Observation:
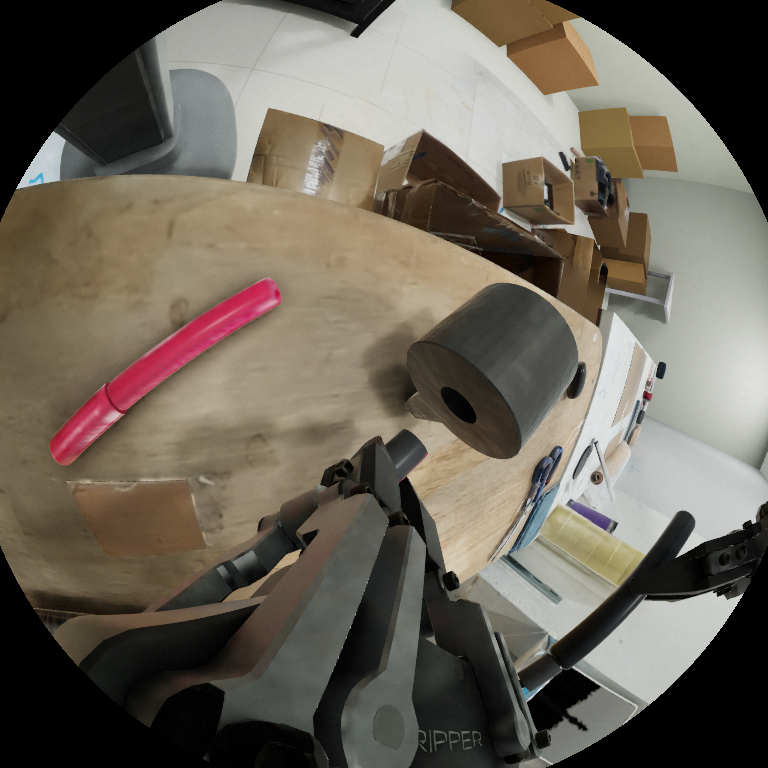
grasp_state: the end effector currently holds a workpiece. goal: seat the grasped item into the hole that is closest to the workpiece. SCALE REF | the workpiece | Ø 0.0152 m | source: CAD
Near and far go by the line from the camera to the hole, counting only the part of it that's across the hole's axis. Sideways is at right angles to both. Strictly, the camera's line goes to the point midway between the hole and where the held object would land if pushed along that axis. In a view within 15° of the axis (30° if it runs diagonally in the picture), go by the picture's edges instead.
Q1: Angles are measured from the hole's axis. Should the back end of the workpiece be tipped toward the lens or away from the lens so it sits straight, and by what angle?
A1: Away from the lens, 6°
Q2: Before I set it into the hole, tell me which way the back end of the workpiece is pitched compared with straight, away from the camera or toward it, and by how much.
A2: Toward the camera by 6°
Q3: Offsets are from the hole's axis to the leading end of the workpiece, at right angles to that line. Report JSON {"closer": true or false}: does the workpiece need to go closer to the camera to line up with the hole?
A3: {"closer": true}
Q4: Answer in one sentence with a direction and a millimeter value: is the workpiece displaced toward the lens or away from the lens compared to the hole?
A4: It is displaced 3.5 mm away from the lens.
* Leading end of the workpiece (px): (414, 442)
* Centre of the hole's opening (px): (458, 405)
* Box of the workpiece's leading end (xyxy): [401, 428, 427, 456]
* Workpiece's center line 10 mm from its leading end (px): (397, 459)
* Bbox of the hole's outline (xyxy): [440, 386, 476, 423]
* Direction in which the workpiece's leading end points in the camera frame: [0.73, -0.59, 0.36]
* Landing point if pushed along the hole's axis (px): (453, 405)
